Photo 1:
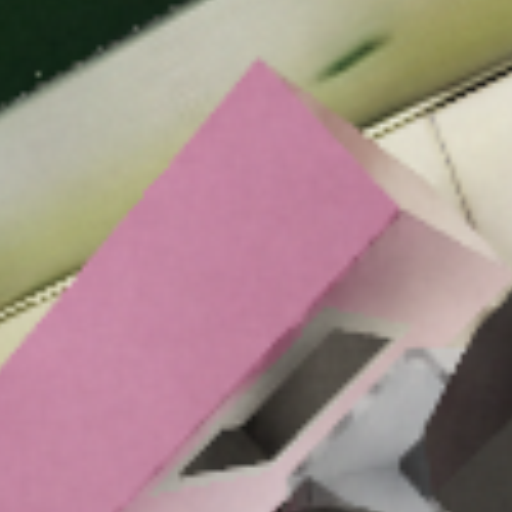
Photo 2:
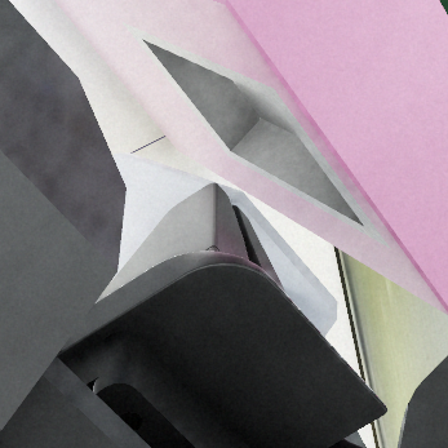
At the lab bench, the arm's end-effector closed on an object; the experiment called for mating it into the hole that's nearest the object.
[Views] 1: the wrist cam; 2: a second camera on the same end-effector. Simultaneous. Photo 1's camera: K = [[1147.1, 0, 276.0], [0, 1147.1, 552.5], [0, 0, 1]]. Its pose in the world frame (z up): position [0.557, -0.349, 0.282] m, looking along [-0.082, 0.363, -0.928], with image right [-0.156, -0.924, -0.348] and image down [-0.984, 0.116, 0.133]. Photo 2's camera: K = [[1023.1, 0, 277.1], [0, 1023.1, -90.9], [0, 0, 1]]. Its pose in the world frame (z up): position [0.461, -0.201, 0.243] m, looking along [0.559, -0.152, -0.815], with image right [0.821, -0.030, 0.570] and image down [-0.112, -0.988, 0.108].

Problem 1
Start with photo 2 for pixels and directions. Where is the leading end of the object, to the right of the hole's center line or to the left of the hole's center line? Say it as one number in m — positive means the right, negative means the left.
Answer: 0.0096

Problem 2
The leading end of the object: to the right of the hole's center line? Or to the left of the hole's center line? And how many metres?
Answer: right, 0.0096 m

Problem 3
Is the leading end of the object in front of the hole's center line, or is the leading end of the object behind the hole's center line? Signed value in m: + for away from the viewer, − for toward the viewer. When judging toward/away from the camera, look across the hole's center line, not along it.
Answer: 0.0104

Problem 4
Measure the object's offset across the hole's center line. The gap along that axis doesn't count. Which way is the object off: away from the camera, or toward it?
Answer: away

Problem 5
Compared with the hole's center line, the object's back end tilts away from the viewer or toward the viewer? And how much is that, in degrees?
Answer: toward, 4 deg

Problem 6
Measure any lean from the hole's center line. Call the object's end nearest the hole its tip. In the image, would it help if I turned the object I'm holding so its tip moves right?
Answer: Yes

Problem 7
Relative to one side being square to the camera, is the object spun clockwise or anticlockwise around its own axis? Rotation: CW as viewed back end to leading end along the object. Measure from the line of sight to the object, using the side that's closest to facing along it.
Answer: clockwise

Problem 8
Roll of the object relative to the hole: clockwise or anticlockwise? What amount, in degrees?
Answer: anticlockwise, 7 deg
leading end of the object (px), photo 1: (399,408)
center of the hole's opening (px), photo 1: (292,403)
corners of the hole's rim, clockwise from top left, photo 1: (319,326), (394,337), (271,462), (174,479)
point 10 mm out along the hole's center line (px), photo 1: (327,441)
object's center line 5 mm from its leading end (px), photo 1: (417,428)
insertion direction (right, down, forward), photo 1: [-0.65, -0.75, 0.14]
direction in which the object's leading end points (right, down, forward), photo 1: [-0.61, -0.76, 0.21]
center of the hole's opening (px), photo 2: (247,127)
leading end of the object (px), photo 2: (226,221)
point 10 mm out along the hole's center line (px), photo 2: (213,164)
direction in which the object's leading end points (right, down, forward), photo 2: [0.61, -0.65, 0.45]
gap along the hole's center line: 0.0148 m
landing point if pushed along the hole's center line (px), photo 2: (274,167)
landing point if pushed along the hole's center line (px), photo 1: (347,351)

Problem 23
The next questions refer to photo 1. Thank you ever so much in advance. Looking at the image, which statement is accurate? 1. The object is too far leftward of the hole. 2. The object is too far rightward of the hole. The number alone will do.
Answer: 2

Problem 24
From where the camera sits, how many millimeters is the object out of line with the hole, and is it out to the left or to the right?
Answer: 14.1 mm, to the right
